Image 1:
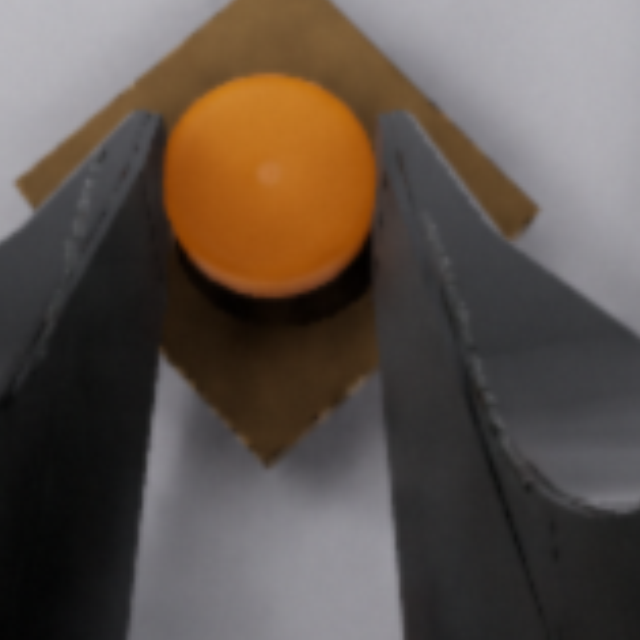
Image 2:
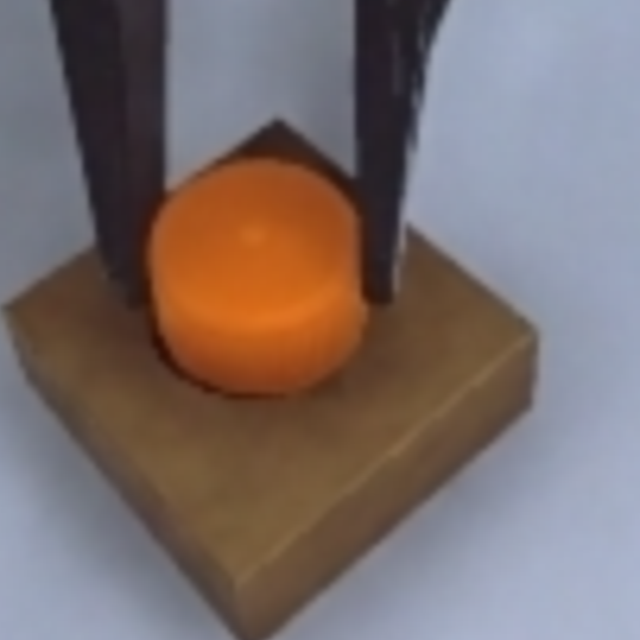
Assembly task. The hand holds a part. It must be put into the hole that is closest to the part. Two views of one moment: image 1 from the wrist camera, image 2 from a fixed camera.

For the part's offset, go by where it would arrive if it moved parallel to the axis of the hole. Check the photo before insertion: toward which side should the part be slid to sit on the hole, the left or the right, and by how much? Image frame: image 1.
The right, 1 mm
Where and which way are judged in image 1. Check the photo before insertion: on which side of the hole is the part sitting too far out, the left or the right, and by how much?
The left, 1 mm
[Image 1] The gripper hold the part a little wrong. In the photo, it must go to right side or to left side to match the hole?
Right side
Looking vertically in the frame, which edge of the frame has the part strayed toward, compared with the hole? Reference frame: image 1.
The top edge
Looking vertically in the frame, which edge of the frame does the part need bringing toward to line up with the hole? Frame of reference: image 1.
The bottom edge
